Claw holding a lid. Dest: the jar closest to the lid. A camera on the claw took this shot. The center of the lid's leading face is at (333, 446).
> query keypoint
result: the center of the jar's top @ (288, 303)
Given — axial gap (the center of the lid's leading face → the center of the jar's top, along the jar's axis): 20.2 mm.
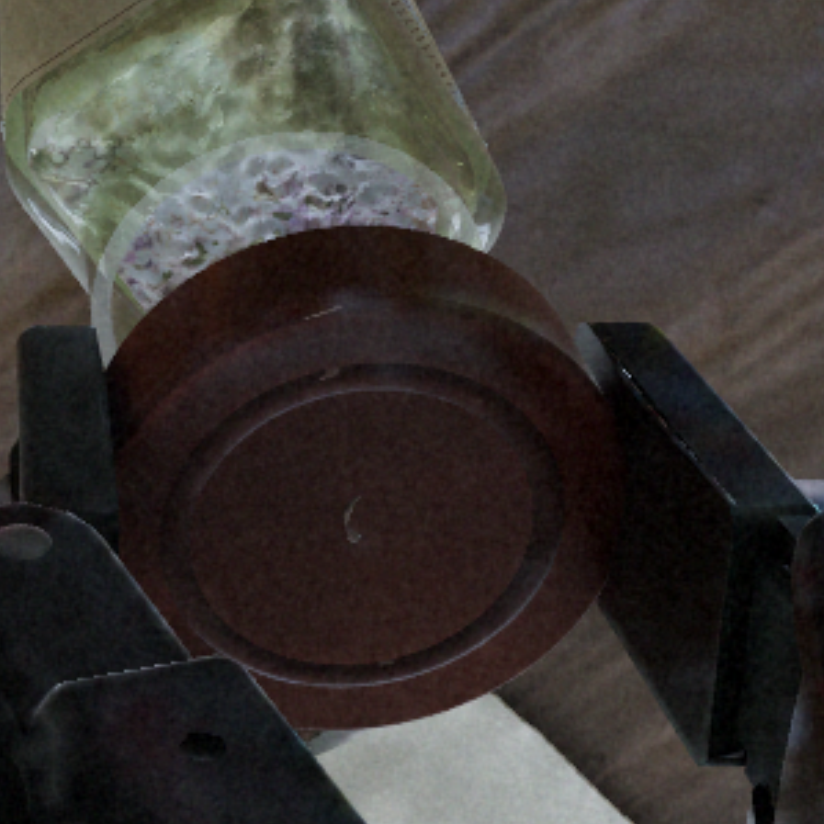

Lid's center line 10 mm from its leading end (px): (354, 516)
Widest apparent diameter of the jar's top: 397 px
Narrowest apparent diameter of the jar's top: 318 px
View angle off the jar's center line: 35°
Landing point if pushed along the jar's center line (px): (298, 317)

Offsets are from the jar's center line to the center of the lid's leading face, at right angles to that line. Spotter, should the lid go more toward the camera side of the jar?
Yes

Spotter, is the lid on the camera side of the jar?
No

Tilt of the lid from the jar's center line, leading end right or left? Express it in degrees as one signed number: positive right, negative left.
-1

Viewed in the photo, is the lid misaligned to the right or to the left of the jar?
Right

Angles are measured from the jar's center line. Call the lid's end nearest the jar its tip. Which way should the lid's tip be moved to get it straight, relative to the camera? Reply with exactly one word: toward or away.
toward

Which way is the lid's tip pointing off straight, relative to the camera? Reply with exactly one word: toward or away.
away
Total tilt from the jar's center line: 3°
